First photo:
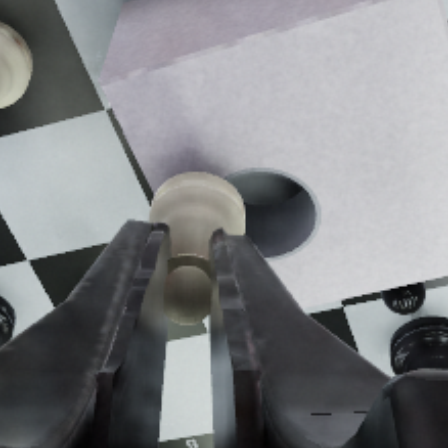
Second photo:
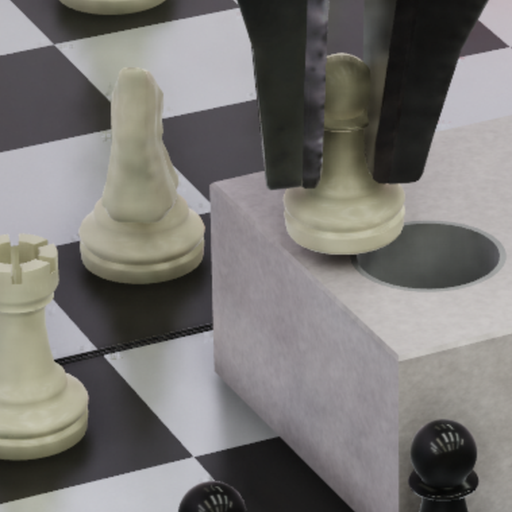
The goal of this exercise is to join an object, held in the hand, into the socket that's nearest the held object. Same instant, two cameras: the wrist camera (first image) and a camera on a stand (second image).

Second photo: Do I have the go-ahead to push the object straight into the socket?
Not yet. Shift the object 10.9 mm right and 2.5 mm towards the camera. Then guide it straight in.
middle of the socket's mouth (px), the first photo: (261, 216)
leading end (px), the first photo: (198, 207)
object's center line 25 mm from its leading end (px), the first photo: (184, 316)
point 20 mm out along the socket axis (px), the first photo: (260, 298)
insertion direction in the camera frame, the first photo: [0.06, -0.53, 0.85]
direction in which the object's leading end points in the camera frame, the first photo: [0.07, -0.55, 0.83]
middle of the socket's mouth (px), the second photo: (428, 255)
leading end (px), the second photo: (345, 227)
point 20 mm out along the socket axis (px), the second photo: (428, 118)
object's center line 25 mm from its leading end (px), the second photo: (340, 56)
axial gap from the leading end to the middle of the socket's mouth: 2.9 mm
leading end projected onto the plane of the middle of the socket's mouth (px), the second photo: (345, 247)
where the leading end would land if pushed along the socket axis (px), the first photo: (199, 196)

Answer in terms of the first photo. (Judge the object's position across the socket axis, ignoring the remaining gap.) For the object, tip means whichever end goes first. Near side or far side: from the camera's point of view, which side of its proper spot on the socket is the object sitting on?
Near side
